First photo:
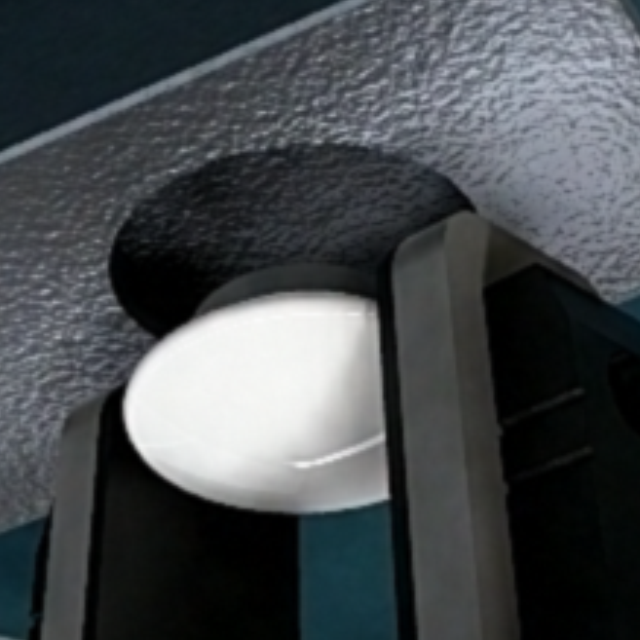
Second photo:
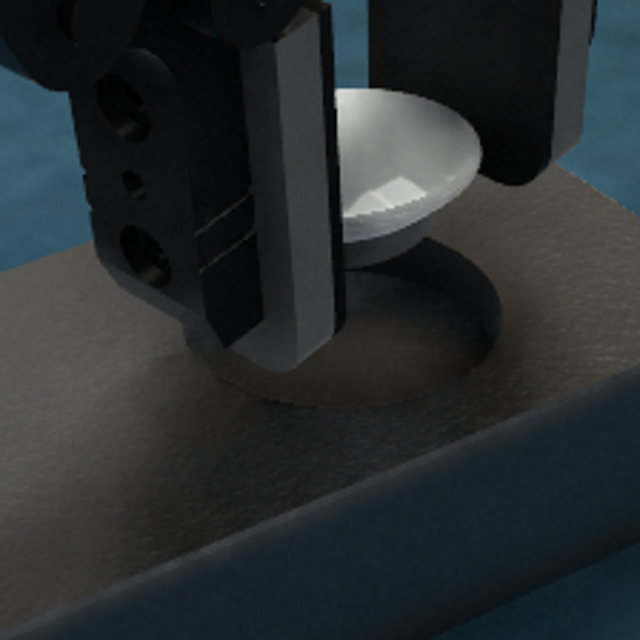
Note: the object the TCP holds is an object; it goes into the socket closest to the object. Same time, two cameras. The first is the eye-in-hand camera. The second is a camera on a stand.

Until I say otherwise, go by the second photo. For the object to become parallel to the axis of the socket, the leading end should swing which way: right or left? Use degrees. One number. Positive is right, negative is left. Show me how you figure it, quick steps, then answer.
Leading end at (336, 220)
10 mm back along its center line: (331, 132)
If it were straight, that would be at (337, 134)
The difference has a component of 6.9 px left
At about 10.32 px/mm, that's 6.9 / 10.32 = 0.7 mm
Its tail end leans asin(0.7 / 10) = 4° that way, so its leading end points right
Answer: -4

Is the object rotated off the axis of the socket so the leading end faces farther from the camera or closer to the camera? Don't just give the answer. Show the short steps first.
Leading end at (336, 220)
10 mm back along its center line: (331, 132)
If it were straight, that would be at (337, 134)
The difference has a component of 2.6 px farther from the camera
At about 5.12 px/mm, that's 2.6 / 5.12 = 0.5 mm
Its tail end leans asin(0.5 / 10) = 3° that way, so its leading end points closer to the camera
Answer: closer

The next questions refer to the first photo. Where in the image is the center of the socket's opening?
(299, 263)

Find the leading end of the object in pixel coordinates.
(305, 336)

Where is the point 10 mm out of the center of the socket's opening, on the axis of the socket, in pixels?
(307, 362)

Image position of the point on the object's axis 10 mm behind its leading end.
(307, 442)

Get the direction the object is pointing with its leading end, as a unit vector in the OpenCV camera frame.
[-0.06, -0.66, 0.75]

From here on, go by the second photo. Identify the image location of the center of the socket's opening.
(338, 308)

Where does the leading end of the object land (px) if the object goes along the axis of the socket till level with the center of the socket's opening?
(335, 294)

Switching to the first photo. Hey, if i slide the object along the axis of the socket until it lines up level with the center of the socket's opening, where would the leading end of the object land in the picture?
(297, 245)
